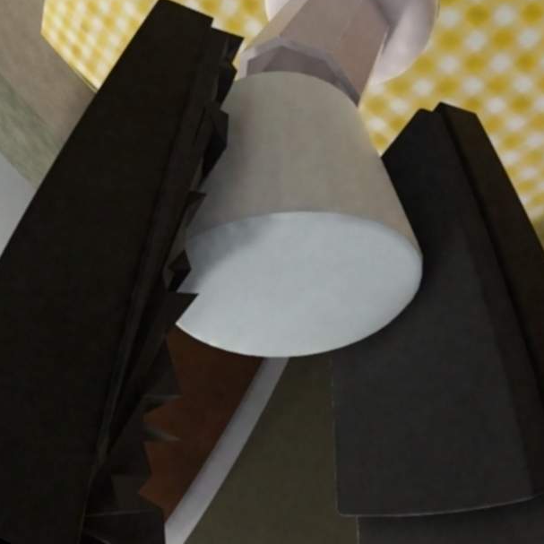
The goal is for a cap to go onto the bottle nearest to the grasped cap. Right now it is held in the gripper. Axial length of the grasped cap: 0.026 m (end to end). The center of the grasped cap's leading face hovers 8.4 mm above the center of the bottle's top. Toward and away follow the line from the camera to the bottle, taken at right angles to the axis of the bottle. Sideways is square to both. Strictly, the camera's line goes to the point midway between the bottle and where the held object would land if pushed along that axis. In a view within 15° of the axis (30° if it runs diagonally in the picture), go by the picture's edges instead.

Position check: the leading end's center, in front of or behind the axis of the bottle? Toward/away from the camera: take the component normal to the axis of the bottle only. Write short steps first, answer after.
Leading end at (277, 151), bottle at (293, 96)
Gap along the axis ≈ 8.4 mm
Pushed straight on, it lands at (298, 115)
Its miss has a component of 13.8 px away from the viewer
Scale that way ≈ 4.62 px/mm
Offset = 13.8 / 4.62 = 3.0 mm
Final answer: Behind
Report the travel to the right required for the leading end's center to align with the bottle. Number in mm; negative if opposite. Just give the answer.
-2.1
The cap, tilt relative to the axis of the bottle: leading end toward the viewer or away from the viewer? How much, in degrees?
Away, 21 degrees
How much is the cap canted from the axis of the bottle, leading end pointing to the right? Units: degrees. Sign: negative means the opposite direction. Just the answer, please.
-19
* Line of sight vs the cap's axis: 36 degrees
